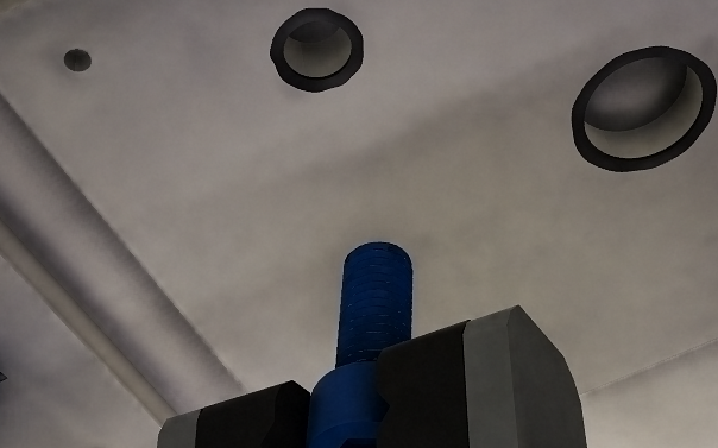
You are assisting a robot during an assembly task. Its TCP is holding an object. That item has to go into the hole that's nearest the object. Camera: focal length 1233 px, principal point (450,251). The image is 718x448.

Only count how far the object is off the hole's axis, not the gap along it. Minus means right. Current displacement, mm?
-2 mm
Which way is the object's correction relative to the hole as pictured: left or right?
Left
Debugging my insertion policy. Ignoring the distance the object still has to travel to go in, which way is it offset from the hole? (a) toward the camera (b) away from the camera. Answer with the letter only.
b
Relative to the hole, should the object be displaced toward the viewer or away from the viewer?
Toward the viewer
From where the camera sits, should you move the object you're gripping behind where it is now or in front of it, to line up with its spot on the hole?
In front
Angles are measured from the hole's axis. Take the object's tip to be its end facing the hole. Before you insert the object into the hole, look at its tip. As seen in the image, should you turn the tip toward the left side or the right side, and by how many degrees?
The left side, 10.3 degrees
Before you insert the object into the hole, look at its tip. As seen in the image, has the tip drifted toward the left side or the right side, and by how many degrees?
The right side, 10.3 degrees
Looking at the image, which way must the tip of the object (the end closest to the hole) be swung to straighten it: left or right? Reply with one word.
left
